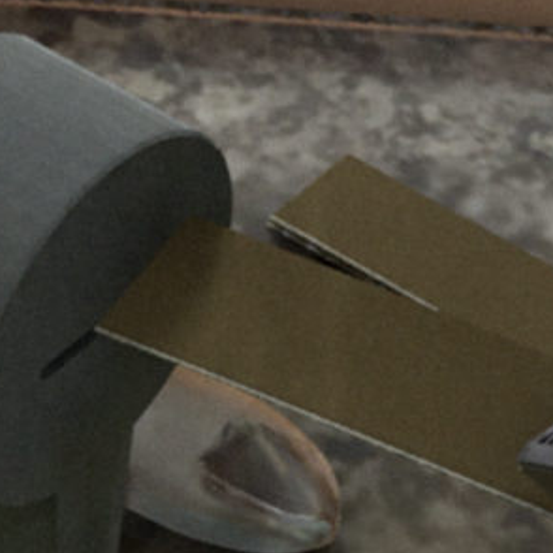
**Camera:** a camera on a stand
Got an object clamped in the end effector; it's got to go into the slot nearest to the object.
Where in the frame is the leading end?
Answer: (144, 271)
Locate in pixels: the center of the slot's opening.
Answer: (106, 322)
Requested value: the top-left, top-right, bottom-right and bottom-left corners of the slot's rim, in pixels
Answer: (41, 369), (170, 262), (168, 277), (41, 384)
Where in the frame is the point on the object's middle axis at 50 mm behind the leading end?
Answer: (525, 431)
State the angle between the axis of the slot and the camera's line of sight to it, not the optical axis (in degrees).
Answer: 65°
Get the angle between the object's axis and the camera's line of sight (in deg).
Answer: 71°
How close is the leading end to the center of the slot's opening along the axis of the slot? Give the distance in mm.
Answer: 5.5 mm
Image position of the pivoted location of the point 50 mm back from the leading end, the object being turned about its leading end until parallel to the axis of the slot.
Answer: (494, 472)
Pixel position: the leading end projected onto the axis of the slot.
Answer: (142, 343)
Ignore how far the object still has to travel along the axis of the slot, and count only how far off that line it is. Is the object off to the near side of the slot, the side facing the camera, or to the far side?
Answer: near
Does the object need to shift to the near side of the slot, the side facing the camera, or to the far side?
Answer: far
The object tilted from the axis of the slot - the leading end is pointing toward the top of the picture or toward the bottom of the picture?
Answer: Down
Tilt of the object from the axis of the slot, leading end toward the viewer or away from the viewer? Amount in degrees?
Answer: Toward, 6°
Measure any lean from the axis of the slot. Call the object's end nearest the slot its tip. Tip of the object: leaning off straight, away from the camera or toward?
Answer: Toward
